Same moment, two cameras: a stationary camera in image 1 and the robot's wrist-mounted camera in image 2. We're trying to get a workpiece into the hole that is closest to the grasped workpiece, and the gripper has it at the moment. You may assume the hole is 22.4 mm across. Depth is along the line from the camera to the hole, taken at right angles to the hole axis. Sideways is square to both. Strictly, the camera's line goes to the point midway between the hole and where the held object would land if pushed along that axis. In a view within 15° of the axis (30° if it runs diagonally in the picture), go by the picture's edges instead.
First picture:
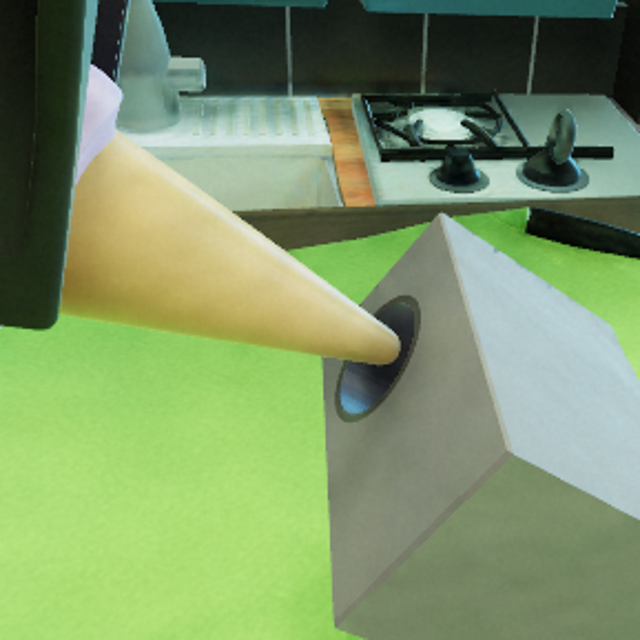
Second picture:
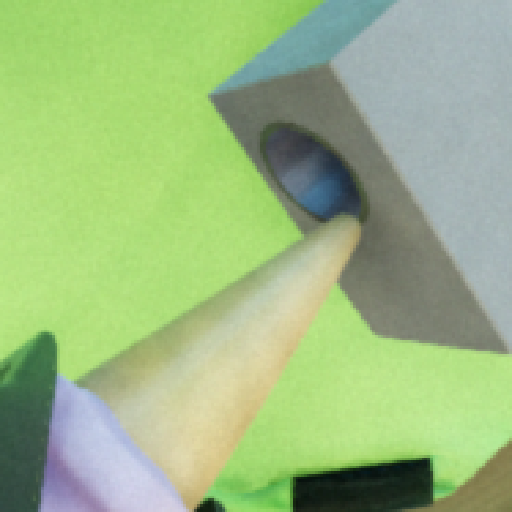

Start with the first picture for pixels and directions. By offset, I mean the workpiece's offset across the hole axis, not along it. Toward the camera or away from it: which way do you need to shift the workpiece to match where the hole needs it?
Away
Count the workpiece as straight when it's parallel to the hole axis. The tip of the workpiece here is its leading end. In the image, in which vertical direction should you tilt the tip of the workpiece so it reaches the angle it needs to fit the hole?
Down
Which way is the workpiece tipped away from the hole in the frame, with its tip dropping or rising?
rising
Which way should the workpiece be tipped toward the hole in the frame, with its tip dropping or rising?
dropping
